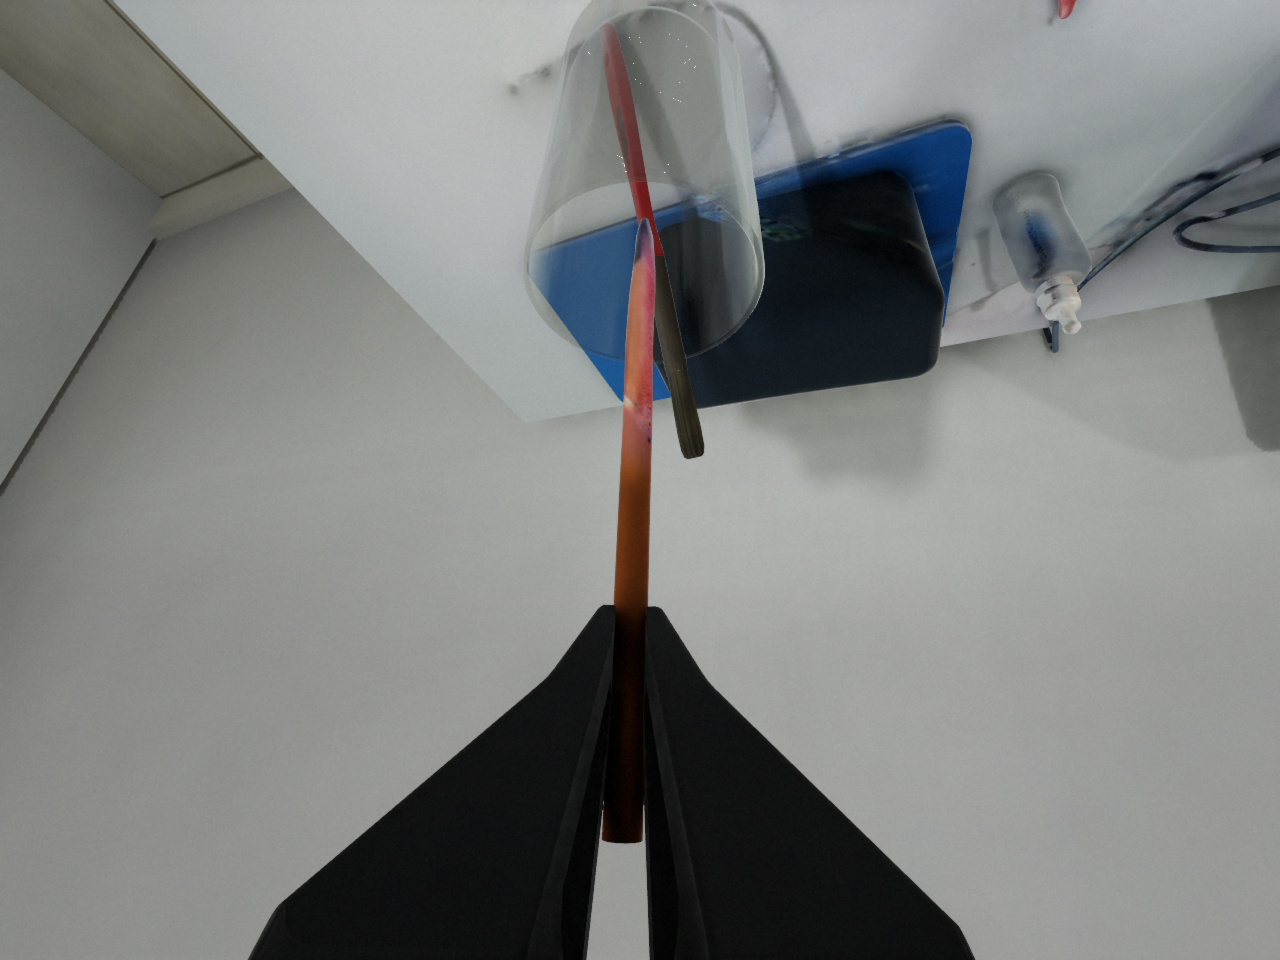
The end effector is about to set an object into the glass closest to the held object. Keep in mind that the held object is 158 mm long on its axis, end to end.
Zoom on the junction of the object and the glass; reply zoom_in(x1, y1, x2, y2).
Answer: zoom_in(410, 0, 940, 530)
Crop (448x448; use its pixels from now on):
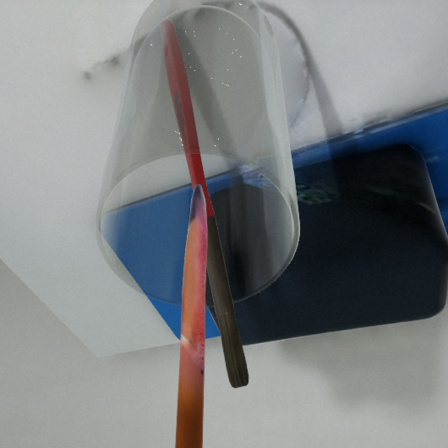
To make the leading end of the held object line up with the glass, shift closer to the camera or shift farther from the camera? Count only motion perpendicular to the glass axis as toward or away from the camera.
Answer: farther
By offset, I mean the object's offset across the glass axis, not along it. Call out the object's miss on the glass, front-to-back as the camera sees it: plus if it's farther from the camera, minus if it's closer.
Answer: -27.7 mm
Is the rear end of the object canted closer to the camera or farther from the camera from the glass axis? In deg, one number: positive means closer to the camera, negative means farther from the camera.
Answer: -2
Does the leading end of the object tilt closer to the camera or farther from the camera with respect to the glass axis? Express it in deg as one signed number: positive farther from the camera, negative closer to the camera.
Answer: -2
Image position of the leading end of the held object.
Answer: [198, 185]
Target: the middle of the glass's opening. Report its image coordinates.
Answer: [196, 244]
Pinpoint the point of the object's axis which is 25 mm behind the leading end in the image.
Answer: [196, 238]
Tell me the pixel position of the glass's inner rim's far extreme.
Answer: [194, 305]
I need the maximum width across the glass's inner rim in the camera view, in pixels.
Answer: 193
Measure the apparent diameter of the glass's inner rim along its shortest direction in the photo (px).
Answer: 149
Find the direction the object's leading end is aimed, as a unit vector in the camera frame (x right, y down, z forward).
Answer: [0.03, -0.91, 0.42]
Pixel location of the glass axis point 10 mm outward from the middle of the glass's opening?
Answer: [196, 262]
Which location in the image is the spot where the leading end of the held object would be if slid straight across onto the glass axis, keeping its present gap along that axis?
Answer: [196, 244]
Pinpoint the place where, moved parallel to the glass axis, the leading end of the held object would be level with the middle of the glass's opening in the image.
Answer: [198, 185]
